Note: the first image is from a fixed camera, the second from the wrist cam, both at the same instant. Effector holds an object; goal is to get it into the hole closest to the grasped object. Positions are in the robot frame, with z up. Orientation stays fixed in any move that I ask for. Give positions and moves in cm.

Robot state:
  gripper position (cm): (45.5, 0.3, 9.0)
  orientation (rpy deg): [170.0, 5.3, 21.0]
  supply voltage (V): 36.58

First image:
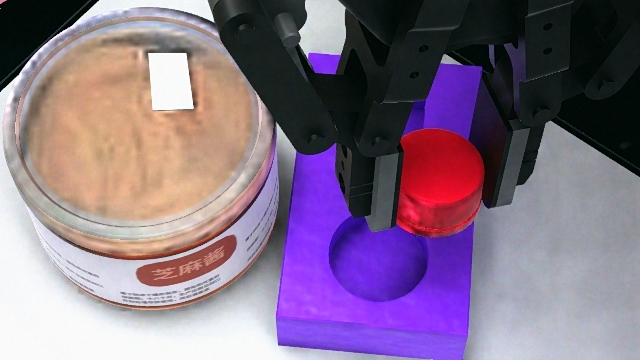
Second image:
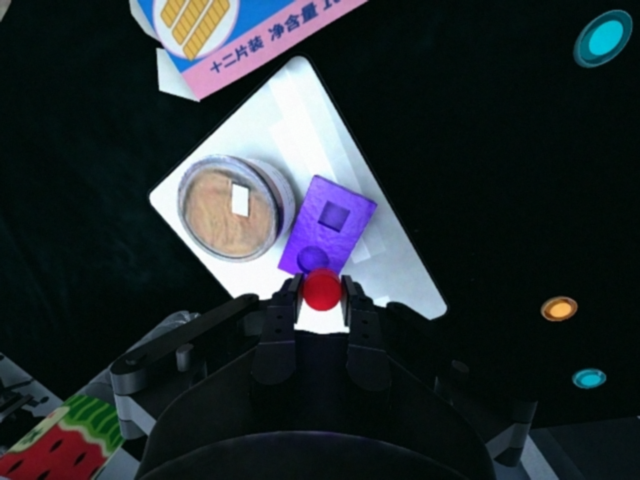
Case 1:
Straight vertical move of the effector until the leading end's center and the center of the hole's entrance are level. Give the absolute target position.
(45.5, 0.3, 5.3)
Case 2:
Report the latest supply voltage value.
36.58 V
